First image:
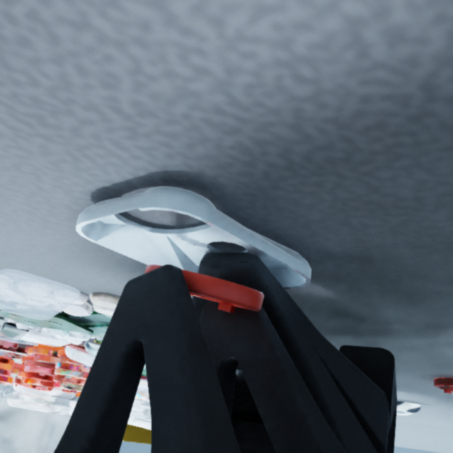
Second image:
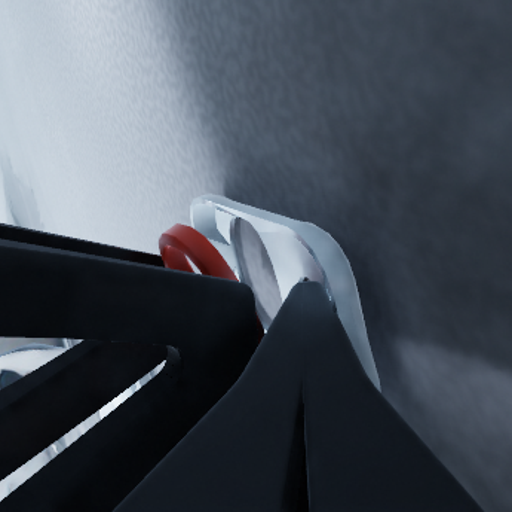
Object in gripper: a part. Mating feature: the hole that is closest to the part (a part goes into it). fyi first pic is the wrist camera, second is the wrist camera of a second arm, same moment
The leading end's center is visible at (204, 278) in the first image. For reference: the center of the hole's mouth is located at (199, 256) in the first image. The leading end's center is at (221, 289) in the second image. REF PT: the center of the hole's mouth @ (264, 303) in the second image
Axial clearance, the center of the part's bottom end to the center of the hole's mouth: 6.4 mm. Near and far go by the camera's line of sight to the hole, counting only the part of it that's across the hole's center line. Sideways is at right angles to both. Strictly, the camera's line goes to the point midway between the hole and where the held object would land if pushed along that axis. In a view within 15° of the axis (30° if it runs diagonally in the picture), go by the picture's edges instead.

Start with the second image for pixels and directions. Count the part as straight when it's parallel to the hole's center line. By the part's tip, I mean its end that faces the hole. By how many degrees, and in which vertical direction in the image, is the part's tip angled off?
13.2° up

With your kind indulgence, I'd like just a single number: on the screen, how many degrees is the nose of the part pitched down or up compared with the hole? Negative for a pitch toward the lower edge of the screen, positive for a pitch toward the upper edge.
+13.2°

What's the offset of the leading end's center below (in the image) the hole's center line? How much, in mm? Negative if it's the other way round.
-5.5
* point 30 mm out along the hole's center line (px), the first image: (176, 389)
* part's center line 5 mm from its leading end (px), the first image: (198, 300)
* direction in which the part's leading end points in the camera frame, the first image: [0.26, -0.95, 0.16]
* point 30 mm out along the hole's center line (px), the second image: (103, 385)
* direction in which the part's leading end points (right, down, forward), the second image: [0.72, -0.46, 0.52]
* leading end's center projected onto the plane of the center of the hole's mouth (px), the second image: (252, 275)
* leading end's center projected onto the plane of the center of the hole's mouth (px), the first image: (209, 251)
